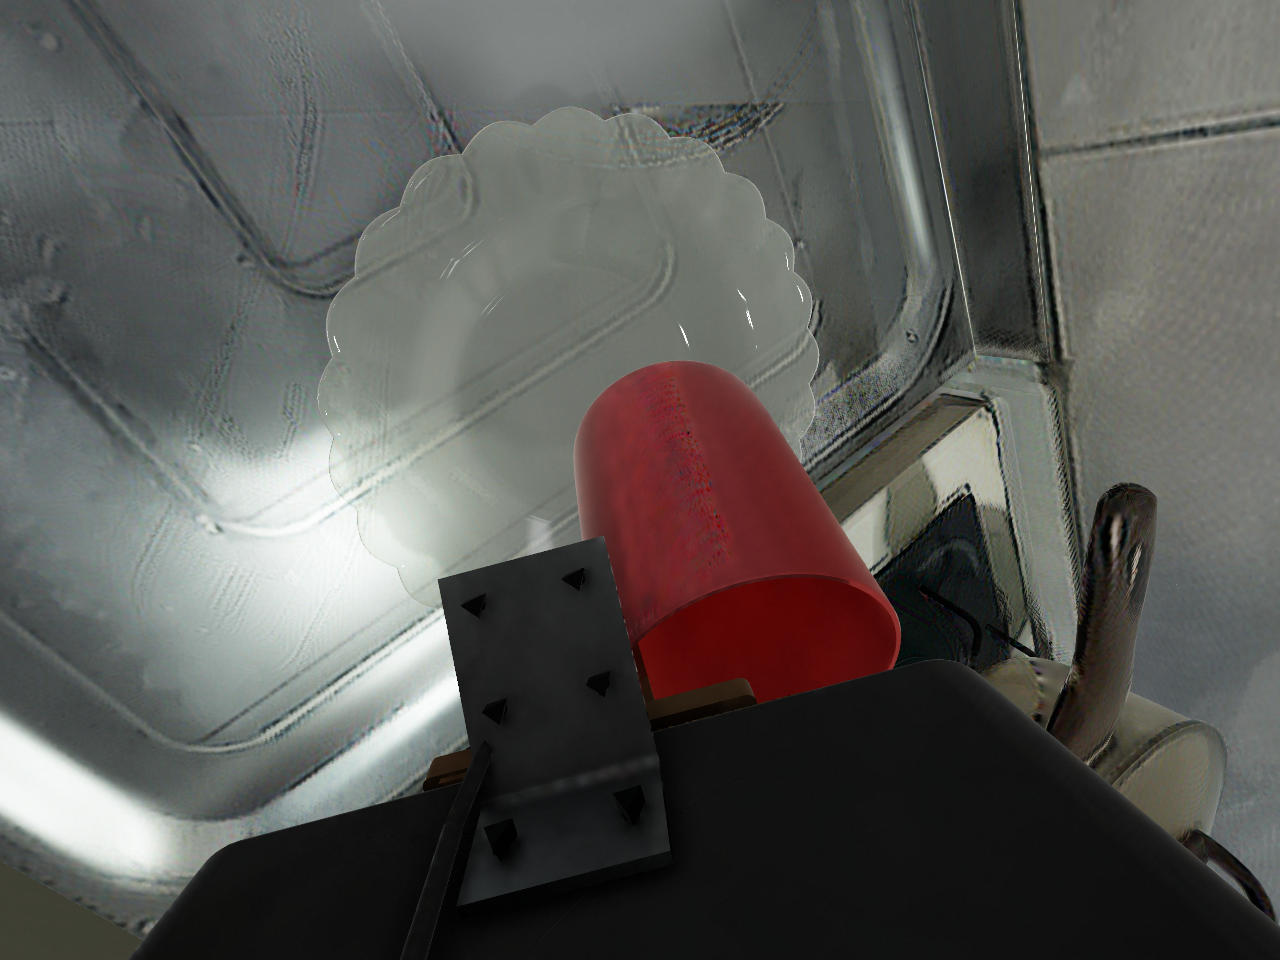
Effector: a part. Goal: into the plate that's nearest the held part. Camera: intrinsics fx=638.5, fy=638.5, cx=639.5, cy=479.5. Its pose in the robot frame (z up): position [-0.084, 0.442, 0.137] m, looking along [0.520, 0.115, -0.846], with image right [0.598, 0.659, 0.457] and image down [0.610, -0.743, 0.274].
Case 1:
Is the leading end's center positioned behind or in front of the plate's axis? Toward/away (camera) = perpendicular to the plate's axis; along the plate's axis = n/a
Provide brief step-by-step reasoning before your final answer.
Leading end at (670, 445), plate at (613, 407)
Gap along the axis ≈ 34.3 mm
Pushed straight in, it lands at (630, 427)
Its miss has a component of 23.6 px away from the viewer
Scale that way ≈ 2.1 px/mm
Offset = 23.6 / 2.1 = 11.2 mm
Final answer: Behind

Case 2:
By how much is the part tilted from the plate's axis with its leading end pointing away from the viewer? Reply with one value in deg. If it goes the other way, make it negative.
6

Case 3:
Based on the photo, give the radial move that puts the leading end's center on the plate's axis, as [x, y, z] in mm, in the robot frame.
[-12.2, 0.5, 0.0]

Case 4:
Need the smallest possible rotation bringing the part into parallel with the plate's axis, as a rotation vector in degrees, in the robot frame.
[-25, -4, 0]

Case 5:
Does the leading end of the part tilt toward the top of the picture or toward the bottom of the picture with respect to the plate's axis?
Up

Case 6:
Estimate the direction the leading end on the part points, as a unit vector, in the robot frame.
[-0.06, 0.43, -0.90]

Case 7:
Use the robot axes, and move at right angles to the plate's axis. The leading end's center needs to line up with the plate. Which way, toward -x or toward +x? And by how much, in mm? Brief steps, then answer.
Move toward the bottom of the picture ≈ -4.8 mm, along [0.36, -0.93, 0.00]
Move away from the viewer ≈ -11.2 mm, along [0.93, 0.36, 0.00]
x: -4.8 × 0.36 + -11.2 × 0.93 = -12.1 mm
Final answer: -x, 12.1 mm
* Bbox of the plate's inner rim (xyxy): [345, 135, 803, 629]
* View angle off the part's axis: 37°
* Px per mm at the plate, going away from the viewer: 2.1
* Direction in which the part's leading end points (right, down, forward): [-0.17, -0.60, 0.78]
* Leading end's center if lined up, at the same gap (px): (652, 423)
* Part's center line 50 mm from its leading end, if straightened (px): (749, 481)
